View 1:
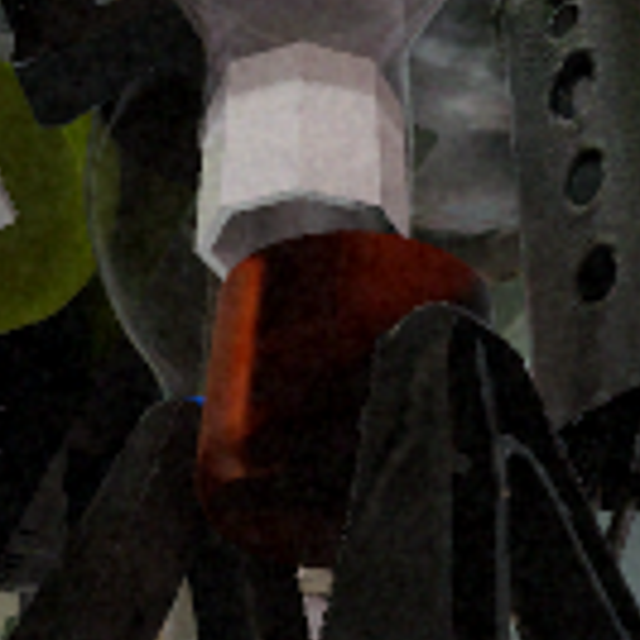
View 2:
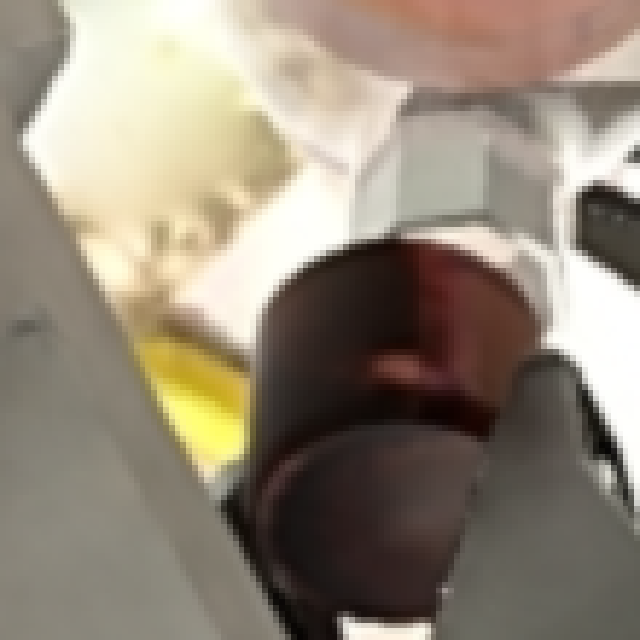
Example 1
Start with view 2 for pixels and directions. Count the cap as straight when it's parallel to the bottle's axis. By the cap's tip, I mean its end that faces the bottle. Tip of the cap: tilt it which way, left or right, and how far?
2° to the right

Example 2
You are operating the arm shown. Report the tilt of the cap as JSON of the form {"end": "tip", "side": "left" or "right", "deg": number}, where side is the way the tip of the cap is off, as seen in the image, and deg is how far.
{"end": "tip", "side": "left", "deg": 2}

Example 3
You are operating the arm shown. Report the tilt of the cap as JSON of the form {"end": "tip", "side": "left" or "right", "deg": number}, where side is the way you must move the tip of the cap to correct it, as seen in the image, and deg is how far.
{"end": "tip", "side": "right", "deg": 2}

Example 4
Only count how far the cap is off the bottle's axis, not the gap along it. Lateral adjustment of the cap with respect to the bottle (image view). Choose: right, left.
Right

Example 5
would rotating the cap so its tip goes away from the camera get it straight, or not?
yes
